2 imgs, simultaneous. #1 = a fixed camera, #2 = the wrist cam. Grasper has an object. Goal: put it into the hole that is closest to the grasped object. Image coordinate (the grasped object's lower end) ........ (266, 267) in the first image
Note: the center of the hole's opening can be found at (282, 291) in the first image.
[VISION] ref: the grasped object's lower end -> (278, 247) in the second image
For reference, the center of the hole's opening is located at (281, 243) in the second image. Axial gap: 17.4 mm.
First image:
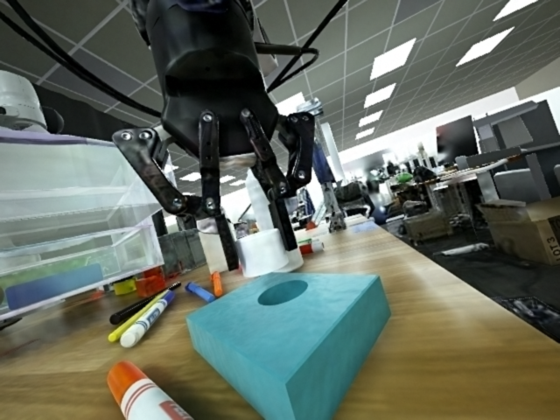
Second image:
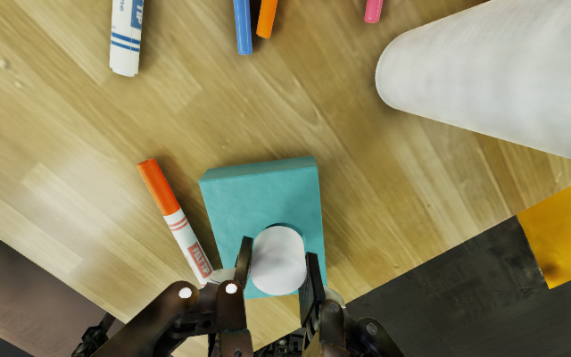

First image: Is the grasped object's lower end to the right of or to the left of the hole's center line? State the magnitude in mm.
Left, 6.4 mm
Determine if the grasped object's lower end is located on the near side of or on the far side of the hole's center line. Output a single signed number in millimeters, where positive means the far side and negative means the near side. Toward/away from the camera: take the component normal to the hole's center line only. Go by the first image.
7.8
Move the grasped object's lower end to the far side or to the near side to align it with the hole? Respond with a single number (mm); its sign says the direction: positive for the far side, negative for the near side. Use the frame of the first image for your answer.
-7.8
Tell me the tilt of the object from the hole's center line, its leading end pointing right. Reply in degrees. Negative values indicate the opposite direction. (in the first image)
-1
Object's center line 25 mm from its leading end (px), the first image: (257, 235)
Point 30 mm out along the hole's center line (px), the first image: (270, 250)
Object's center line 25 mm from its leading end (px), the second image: (278, 274)
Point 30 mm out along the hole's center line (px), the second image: (281, 271)
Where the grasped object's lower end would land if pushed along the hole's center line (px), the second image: (279, 232)
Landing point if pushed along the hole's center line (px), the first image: (273, 290)
